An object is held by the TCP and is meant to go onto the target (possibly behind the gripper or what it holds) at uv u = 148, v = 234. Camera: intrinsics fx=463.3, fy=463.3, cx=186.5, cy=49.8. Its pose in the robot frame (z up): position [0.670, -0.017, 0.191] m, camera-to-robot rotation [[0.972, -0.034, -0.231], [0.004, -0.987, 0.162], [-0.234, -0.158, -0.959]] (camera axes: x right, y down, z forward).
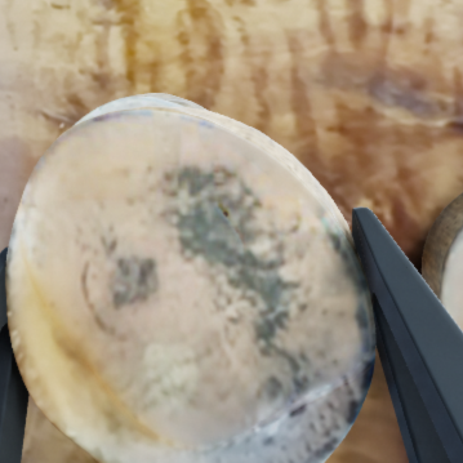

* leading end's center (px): (198, 254)
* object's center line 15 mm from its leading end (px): (189, 275)
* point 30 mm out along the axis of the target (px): (103, 266)
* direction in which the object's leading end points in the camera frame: [0.14, 0.13, 0.98]
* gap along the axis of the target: 8.7 mm
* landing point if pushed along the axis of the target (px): (204, 245)
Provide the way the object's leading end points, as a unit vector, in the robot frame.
[-0.09, 0.03, -1.00]
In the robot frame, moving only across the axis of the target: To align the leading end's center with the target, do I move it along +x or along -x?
-x
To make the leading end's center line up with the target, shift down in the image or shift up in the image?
up
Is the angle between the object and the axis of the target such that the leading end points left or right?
left
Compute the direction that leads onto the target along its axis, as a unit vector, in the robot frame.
[0.00, 0.00, -1.00]
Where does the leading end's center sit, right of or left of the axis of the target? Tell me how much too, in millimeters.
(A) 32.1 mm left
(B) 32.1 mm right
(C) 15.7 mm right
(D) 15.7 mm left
C
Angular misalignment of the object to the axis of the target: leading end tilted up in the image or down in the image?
up
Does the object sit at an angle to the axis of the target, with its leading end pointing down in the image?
no
